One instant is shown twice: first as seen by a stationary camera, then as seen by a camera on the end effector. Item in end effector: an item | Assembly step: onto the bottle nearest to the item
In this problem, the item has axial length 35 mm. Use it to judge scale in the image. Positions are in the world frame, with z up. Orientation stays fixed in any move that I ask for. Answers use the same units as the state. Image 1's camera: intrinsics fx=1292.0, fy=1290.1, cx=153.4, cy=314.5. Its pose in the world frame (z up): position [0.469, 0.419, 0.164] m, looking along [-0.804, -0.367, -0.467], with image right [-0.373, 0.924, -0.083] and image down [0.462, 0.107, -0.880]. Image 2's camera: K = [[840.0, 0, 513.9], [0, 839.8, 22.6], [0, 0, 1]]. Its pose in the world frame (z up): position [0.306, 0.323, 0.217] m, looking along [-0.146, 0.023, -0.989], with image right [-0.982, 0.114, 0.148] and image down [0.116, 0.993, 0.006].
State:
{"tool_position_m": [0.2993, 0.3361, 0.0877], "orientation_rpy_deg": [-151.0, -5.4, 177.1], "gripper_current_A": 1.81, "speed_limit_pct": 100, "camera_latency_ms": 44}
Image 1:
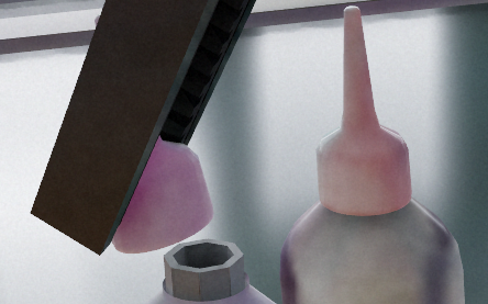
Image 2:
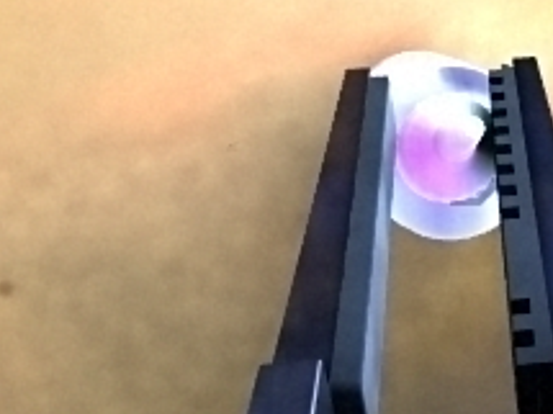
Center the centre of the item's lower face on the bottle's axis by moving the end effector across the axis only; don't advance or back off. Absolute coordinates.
[0.2957, 0.3408, 0.0877]
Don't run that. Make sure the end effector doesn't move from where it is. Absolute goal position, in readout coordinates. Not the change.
[0.2993, 0.3361, 0.0877]
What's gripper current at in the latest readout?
1.81 A
